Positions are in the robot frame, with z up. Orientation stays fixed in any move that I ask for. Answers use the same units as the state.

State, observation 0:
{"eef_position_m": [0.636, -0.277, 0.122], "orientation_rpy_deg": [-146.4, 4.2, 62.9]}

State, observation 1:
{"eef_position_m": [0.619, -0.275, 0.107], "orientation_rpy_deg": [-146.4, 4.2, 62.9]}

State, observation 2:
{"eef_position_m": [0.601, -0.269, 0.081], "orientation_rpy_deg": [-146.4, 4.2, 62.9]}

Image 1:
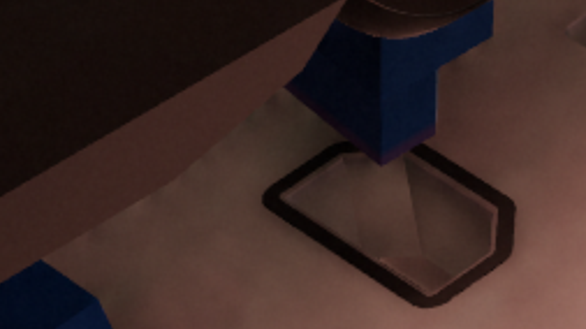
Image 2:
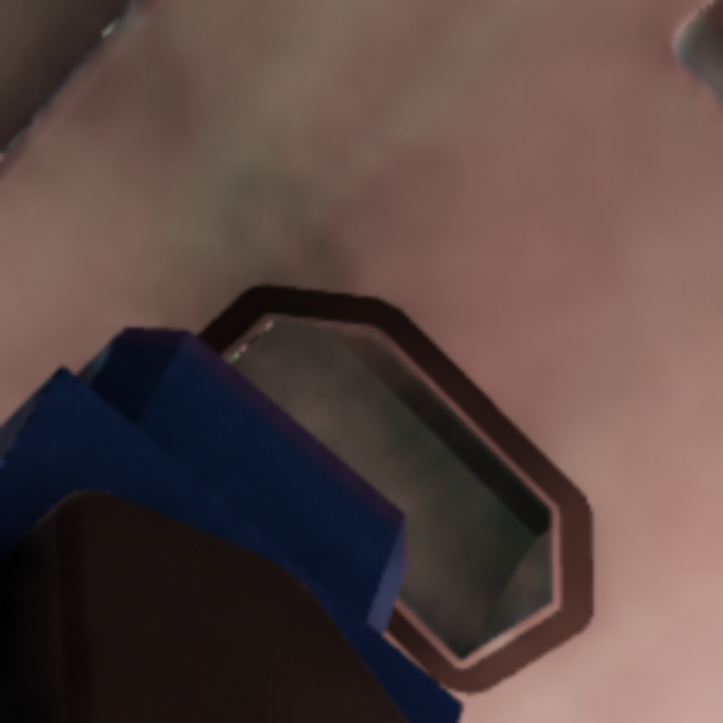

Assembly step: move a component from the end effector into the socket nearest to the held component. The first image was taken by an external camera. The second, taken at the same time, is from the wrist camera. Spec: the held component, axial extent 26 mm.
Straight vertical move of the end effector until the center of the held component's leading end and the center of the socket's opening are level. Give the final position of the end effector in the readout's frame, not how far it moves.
[0.601, -0.269, 0.072]
